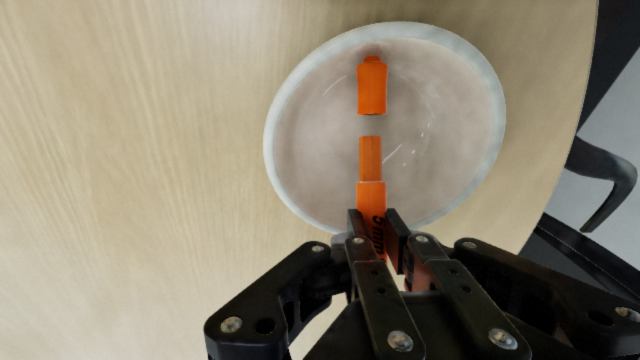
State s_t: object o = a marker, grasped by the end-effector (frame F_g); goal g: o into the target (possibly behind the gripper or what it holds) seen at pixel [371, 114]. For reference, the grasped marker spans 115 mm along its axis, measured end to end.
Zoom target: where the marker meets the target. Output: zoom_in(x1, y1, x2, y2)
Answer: zoom_in(310, 90, 430, 210)
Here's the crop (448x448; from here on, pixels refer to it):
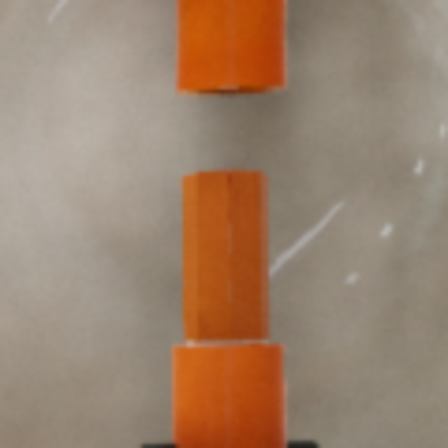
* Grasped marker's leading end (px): (224, 176)
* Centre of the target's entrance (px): (230, 91)
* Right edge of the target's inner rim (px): (278, 89)
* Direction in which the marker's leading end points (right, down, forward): [-0.02, -1.00, -0.01]
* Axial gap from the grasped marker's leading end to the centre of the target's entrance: 14 mm
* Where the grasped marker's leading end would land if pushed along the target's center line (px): (224, 89)
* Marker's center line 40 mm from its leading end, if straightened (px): (224, 420)
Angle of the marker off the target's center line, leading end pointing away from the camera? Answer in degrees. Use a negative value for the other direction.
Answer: 8.4
